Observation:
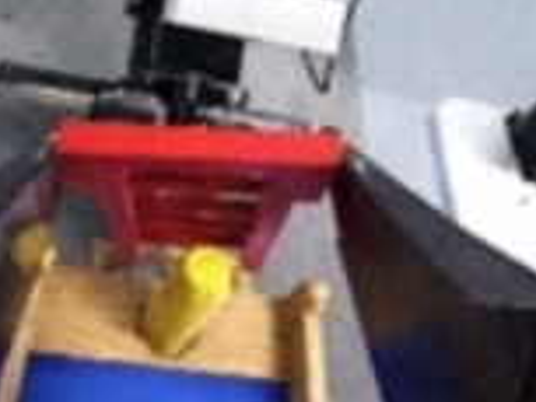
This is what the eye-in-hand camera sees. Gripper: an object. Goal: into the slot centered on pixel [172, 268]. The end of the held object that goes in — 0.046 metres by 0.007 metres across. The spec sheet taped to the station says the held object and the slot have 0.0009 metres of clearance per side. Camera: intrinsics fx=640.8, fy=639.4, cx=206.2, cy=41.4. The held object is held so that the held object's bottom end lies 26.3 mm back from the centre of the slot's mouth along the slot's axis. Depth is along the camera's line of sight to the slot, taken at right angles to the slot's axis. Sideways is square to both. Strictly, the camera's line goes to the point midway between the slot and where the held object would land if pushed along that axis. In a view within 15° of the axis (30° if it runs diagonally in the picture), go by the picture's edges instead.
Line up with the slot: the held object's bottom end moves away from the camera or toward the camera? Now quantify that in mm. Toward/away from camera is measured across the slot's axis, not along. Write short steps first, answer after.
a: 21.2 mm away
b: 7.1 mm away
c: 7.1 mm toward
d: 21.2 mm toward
Lower end at (189, 262), slot at (172, 268)
Gap along the axis ≈ 26.3 mm
Pushed straight in, it lands at (172, 290)
Its miss has a component of 18.5 px toward the camera
Scale that way ≈ 2.6 px/mm
Offset = 18.5 / 2.6 = 7.1 mm
So: b
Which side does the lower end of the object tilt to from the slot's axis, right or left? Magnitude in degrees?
7° right
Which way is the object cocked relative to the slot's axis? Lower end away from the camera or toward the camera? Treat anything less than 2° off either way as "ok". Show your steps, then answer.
Lower end at (189, 262)
50 mm back along its center line: (193, 218)
If it were straight, that would be at (234, 192)
The difference has a component of 39.6 px toward the camera
At about 3.18 px/mm, that's 39.6 / 3.18 = 12.5 mm
Its rear end leans asin(12.5 / 50) = 14° that way, so its lower end points away from the camera
So: away
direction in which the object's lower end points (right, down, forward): [-0.04, 0.53, 0.85]
